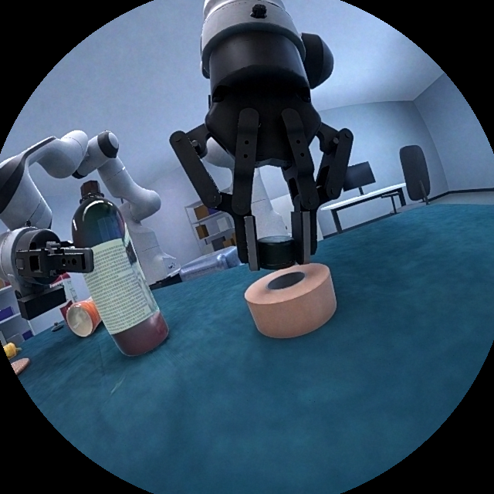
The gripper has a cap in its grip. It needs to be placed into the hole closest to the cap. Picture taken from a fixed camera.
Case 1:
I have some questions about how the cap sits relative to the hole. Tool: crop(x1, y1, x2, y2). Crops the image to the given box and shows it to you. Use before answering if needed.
crop(240, 220, 340, 320)
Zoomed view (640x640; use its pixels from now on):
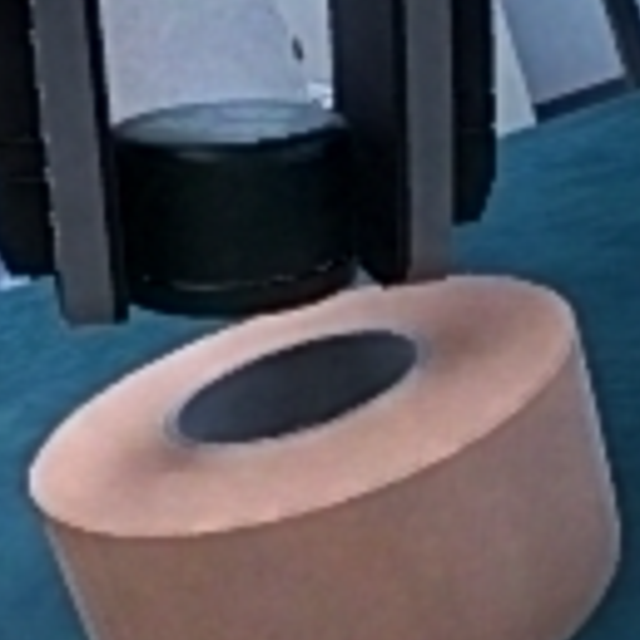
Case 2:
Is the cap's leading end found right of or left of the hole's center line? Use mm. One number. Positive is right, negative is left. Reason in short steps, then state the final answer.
Leading end at [234, 275], hole at [296, 383]
Gap along the axis ≈ 16.0 mm
Pushed straight in, it lands at [274, 395]
Its miss has a component of 24.3 px left
Scale that way ≈ 8.14 px/mm
Offset = 24.3 / 8.14 = 3.0 mm
So: -3.0
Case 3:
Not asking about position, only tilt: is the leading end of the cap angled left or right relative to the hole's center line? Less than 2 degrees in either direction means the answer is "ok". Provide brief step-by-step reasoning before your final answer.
Leading end at [234, 275]
10 mm back along its center line: [230, 194]
If it were straight, that would be at [208, 197]
The difference has a component of 21.6 px right
At about 8.52 px/mm, that's 21.6 / 8.52 = 2.5 mm
Its back end leans asin(2.5 / 10) = 14° that way, so its leading end points left
So: left
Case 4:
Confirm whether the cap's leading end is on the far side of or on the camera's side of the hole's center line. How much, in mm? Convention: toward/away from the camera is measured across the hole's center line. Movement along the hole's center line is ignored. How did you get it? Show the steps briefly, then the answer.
Leading end at [234, 275], hole at [296, 383]
Gap along the axis ≈ 16.0 mm
Pushed straight in, it lands at [274, 395]
Its miss has a component of 3.9 px towards the camera
Scale that way ≈ 2.69 px/mm
Offset = 3.9 / 2.69 = 1.4 mm
So: 1.4 mm to the camera's side
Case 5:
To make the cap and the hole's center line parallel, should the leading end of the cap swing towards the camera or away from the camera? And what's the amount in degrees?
6 degrees towards
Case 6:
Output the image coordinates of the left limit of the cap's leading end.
[110, 285]
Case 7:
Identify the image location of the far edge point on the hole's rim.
[283, 348]
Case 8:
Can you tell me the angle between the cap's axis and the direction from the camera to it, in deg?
71
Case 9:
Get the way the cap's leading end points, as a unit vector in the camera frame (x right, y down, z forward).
[0.10, 0.97, 0.23]
